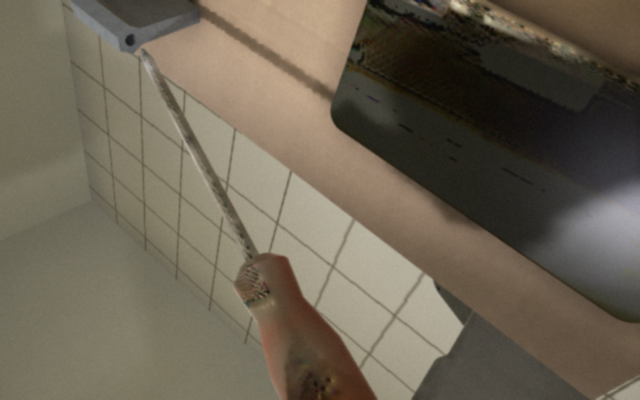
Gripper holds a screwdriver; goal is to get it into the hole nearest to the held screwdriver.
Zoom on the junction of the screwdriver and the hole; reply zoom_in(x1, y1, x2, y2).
zoom_in(90, 10, 190, 110)
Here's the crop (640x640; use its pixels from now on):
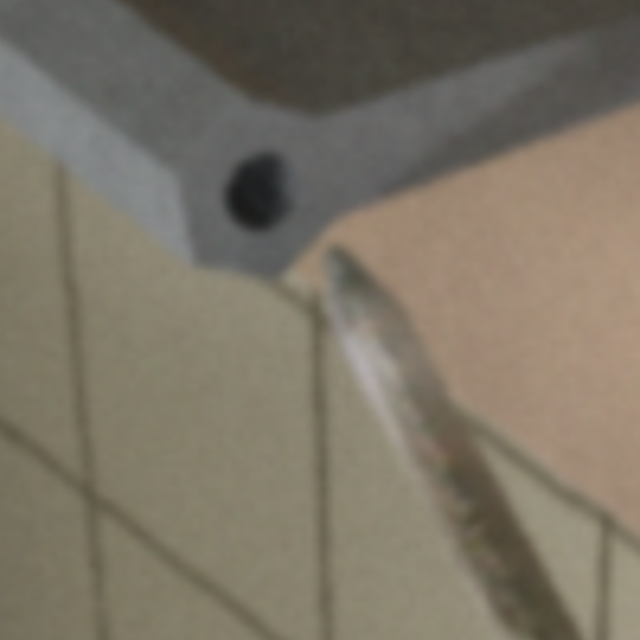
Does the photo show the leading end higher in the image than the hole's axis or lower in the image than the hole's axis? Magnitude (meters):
lower, 0.0004 m
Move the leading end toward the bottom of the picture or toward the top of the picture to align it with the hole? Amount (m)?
up, 0.0004 m
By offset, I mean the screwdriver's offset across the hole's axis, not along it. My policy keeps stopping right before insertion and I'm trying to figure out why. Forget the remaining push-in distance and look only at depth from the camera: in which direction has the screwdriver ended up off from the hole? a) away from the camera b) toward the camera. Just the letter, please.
a
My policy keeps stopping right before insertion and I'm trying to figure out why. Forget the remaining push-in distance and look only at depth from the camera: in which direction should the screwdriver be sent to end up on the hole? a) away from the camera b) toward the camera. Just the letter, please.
b
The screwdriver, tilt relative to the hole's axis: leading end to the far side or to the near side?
far side
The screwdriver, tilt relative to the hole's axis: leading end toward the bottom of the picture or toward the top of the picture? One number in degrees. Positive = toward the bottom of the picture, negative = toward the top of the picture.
-16.4
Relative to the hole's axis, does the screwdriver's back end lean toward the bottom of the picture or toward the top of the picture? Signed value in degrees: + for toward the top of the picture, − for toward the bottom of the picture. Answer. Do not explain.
-16.4
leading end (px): [335, 256]
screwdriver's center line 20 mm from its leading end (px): [423, 421]
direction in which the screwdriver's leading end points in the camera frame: [-0.50, -0.76, 0.42]
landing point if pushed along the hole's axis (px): [310, 236]
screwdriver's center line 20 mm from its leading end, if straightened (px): [505, 387]
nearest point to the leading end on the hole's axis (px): [287, 212]
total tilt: 19.1°
